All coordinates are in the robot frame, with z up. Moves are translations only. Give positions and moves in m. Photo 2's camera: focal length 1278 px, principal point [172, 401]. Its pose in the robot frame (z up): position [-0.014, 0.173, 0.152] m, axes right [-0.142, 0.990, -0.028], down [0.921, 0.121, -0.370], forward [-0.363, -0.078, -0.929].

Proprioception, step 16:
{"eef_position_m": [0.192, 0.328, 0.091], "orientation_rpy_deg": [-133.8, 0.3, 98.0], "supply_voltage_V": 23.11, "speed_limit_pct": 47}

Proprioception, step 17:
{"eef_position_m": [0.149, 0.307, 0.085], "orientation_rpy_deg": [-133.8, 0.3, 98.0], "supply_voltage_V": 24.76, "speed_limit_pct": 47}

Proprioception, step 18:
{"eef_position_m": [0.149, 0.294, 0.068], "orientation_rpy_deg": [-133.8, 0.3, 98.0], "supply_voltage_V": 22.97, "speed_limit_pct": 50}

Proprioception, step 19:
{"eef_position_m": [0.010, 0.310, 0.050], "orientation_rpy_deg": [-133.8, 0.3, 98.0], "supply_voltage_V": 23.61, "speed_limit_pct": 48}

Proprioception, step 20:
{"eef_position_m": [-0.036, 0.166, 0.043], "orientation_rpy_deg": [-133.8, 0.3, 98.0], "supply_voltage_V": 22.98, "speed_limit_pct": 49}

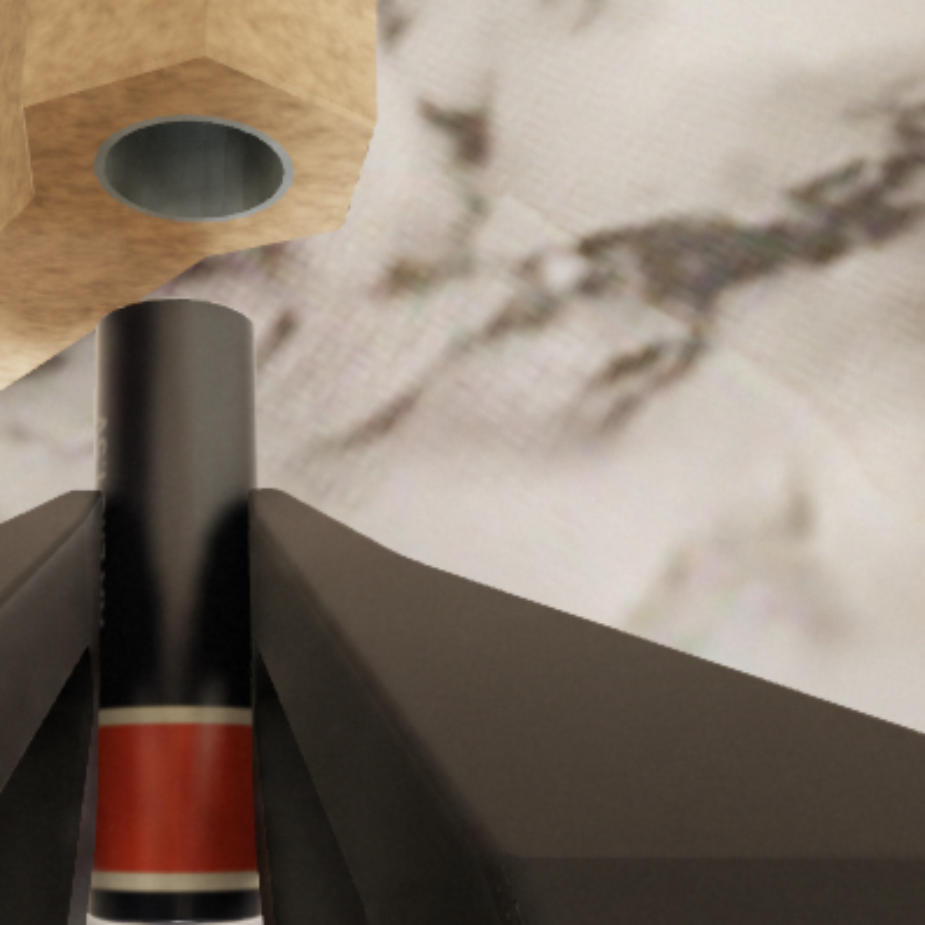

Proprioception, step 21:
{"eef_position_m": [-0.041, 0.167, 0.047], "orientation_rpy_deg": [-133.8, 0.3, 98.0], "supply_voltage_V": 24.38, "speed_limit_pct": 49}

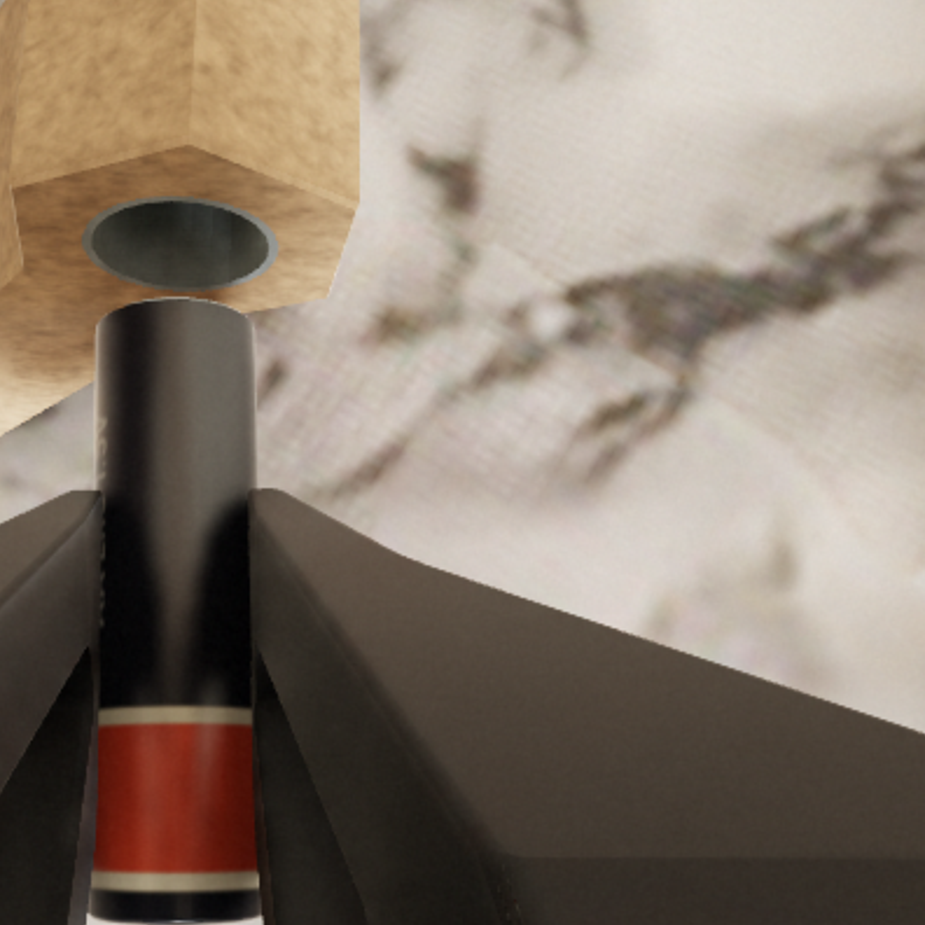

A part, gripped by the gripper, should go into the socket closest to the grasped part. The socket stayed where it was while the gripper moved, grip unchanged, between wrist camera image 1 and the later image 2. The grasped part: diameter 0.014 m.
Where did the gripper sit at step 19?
[0.010, 0.310, 0.050]
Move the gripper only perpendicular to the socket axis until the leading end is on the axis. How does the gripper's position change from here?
[0.000, 0.000, 0.005]
